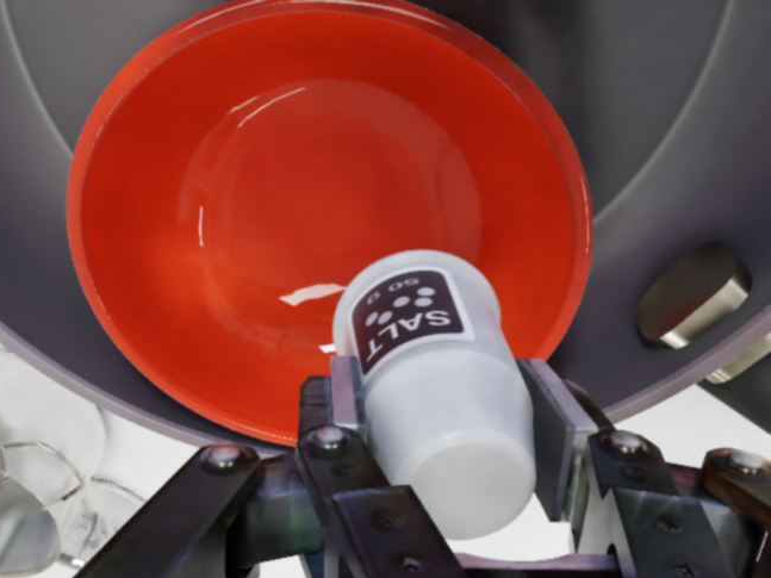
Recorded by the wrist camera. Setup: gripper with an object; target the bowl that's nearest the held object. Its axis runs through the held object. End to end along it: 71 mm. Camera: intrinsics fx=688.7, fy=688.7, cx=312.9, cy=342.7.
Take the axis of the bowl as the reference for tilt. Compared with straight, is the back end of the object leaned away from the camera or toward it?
Toward the camera
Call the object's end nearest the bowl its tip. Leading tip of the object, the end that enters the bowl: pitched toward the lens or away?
Away
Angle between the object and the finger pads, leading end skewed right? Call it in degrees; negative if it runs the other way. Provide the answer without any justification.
0
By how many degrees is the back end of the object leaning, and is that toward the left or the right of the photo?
6°, toward the right.
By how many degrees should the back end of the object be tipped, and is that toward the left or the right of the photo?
6°, toward the left.
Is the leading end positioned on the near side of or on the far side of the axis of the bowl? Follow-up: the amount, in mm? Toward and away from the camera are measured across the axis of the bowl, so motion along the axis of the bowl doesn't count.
1.6 mm to the near side
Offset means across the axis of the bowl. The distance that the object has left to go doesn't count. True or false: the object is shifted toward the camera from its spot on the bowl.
True
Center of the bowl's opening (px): (320, 273)
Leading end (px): (415, 325)
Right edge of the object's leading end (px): (496, 327)
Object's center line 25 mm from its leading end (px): (429, 370)
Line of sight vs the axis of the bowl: 33°
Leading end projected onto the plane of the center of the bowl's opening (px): (414, 276)
